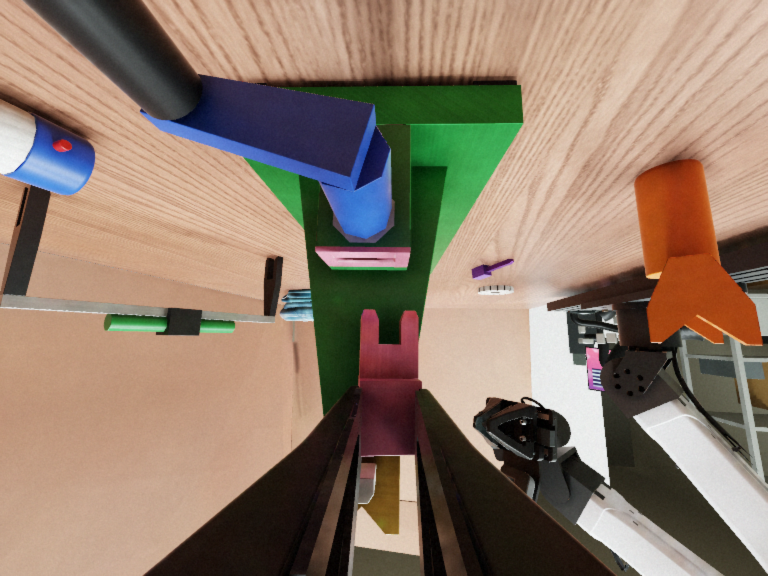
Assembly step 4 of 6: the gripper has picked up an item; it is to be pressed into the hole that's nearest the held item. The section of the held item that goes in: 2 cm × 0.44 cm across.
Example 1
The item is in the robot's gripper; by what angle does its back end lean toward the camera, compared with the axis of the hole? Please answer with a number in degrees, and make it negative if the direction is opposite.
0

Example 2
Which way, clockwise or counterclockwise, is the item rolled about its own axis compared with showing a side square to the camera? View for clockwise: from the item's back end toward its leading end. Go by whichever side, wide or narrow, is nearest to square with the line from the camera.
clockwise

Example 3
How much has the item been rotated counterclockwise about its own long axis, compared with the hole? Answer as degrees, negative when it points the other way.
-8

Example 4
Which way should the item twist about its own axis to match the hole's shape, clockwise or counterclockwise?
counterclockwise

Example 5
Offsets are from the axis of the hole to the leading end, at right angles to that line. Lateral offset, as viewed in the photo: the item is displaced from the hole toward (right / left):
Right

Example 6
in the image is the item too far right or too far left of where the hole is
too far right

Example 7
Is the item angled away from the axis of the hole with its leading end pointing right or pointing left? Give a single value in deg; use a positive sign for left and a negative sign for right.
0

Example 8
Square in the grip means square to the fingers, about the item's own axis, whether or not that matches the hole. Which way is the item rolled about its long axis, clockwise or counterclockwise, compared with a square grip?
clockwise
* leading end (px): [389, 310]
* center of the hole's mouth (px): [365, 260]
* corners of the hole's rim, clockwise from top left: [335, 258], [393, 258], [393, 262], [338, 261]
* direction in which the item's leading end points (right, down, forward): [0.02, -0.98, 0.17]
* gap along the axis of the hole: 18 mm
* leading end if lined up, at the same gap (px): [363, 310]
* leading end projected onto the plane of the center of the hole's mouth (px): [390, 260]
